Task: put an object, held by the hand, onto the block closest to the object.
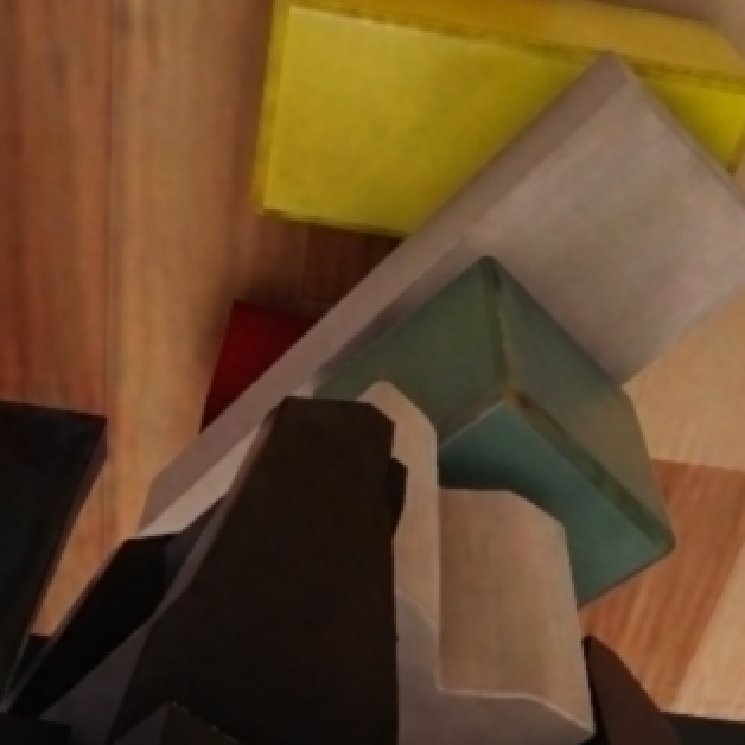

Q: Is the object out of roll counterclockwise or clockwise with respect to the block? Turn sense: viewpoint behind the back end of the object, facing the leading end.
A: counterclockwise
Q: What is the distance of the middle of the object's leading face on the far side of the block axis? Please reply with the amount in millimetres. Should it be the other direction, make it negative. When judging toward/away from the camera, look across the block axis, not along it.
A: -9
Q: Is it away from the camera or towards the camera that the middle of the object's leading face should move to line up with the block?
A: away
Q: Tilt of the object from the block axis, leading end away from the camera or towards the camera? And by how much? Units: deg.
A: towards, 1 deg
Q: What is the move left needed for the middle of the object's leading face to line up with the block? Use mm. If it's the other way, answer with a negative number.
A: -10
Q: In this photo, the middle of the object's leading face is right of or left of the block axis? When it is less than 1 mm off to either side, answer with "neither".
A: left
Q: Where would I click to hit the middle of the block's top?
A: (486, 548)
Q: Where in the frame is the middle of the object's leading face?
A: (384, 523)
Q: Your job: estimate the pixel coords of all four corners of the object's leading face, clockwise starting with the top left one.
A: (204, 520), (385, 372), (567, 527), (383, 649)
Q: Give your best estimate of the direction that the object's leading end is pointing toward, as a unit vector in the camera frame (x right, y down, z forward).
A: [0.05, -0.56, 0.83]
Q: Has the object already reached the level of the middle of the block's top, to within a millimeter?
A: no
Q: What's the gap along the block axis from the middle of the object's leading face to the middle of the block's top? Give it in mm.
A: 7 mm
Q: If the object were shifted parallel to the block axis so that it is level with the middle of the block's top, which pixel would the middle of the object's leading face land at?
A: (385, 481)
